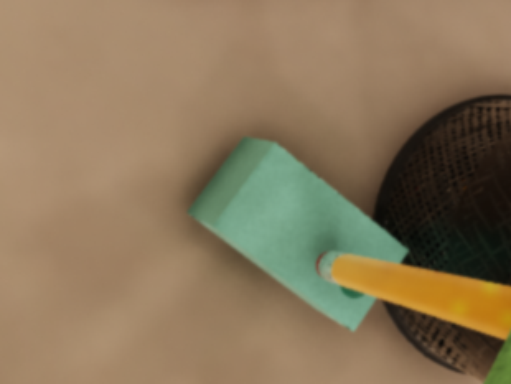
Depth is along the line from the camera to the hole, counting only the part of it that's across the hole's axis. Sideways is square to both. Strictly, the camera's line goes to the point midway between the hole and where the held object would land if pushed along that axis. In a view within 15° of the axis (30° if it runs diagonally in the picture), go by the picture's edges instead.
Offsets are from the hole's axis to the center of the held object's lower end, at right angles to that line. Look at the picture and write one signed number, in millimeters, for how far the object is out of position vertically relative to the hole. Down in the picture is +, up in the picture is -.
-1 mm
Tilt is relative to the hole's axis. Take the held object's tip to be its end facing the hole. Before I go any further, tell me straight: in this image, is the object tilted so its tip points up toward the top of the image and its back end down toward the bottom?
No
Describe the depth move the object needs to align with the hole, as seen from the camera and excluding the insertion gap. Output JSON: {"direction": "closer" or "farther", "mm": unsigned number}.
{"direction": "farther", "mm": 9}
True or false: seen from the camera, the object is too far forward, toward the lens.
True
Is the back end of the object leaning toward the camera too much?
Yes
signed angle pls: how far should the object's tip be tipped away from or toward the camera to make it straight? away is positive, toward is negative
-9°
